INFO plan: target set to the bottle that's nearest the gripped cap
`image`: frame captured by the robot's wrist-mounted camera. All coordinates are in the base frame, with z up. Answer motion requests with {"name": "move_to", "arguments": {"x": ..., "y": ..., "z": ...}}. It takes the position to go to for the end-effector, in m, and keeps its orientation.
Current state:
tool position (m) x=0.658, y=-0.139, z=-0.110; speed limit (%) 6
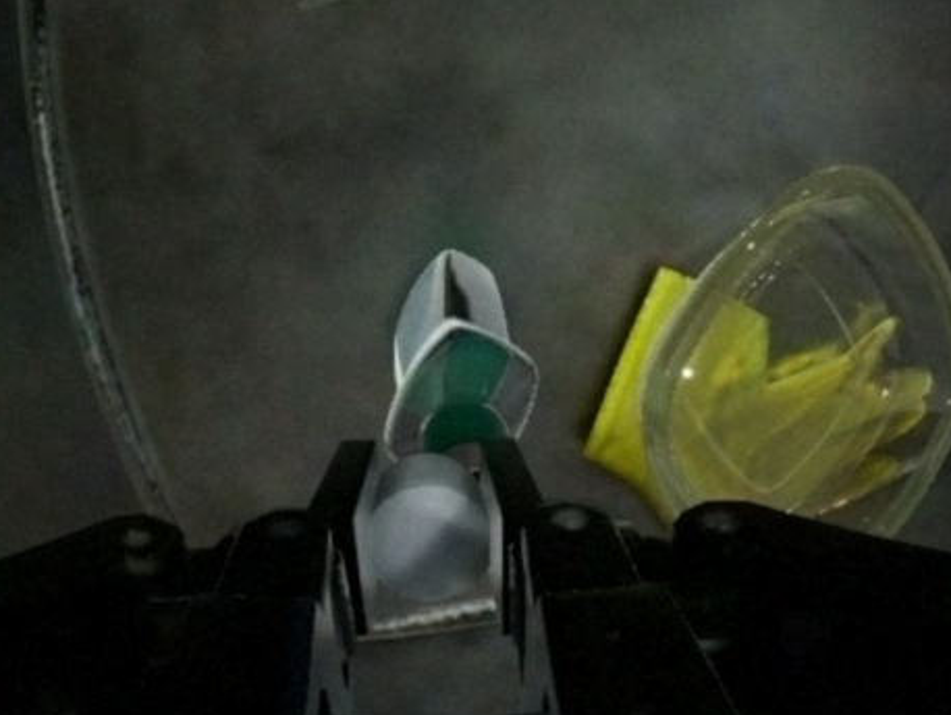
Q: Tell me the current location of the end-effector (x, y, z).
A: x=0.658, y=-0.139, z=-0.110
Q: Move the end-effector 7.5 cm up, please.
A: {"name": "move_to", "arguments": {"x": 0.658, "y": -0.139, "z": -0.035}}
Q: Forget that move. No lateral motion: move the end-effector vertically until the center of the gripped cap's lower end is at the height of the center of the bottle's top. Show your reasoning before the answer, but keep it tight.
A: Now at x=0.658, y=-0.139, z=-0.110
Move by x=0.000, y=0.000, z=-0.006
x: 0.658 + 0.000 = 0.658
y: -0.139 + 0.000 = -0.139
z: -0.110 - 0.006 = -0.116
Answer: {"name": "move_to", "arguments": {"x": 0.658, "y": -0.139, "z": -0.116}}
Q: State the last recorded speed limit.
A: 6%
